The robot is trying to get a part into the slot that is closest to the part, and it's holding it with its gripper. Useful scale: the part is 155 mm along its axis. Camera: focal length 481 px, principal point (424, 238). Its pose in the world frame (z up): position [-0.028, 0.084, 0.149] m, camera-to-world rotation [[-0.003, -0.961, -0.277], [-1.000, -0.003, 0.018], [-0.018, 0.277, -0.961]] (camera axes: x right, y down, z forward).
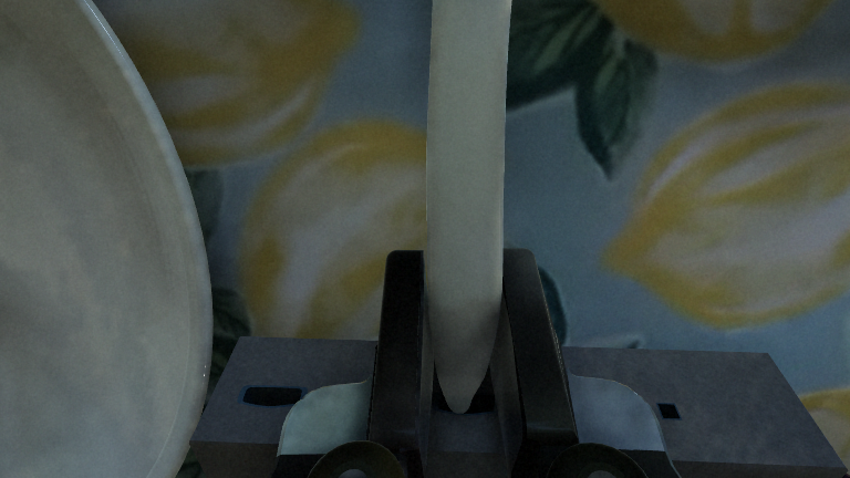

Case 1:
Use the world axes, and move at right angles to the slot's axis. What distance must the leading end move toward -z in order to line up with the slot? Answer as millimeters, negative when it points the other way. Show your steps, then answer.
Move to the right ≈ 1.6 mm, along [-0.03, -1.00, 0.09]
Move further from the camera ≈ 1.6 mm, along [0.33, -0.10, -0.94]
z: 1.6 × 0.09 + 1.6 × -0.94 = -1.4 mm
Answer: 1.4
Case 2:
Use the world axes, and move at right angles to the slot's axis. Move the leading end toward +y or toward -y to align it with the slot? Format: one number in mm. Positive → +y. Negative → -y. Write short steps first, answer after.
Move to the right ≈ 1.6 mm, along [-0.03, -1.00, 0.09]
Move further from the camera ≈ 1.6 mm, along [0.33, -0.10, -0.94]
y: 1.6 × -1.0 + 1.6 × -0.1 = -1.8 mm
Answer: -1.8
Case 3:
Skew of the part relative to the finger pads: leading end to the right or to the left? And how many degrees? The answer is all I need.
1° left
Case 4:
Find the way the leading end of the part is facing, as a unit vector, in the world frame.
[-0.95, 0.00, -0.31]
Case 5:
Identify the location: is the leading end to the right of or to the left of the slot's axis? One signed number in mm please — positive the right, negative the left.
-1.6
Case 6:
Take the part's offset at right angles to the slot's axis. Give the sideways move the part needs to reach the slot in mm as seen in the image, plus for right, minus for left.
+1.6 mm
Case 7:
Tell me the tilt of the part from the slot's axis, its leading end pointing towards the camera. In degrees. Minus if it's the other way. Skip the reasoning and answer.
2
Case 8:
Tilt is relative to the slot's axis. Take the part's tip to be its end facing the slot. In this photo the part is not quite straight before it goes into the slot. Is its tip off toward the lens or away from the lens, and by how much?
Toward the lens, 2°
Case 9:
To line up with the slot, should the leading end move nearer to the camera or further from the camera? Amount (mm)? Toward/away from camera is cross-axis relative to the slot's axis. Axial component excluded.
1.6 mm further
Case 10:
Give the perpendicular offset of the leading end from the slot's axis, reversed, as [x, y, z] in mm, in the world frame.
[0.5, -1.7, -1.3]
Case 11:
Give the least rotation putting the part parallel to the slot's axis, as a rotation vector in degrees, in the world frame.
[0, -2, 0]
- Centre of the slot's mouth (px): (466, 403)
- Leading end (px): (458, 407)
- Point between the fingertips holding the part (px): (459, 288)
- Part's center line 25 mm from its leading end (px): (463, 313)
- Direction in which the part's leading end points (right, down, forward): [0.01, 0.83, 0.56]
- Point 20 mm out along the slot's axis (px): (471, 334)
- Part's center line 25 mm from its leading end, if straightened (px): (463, 316)
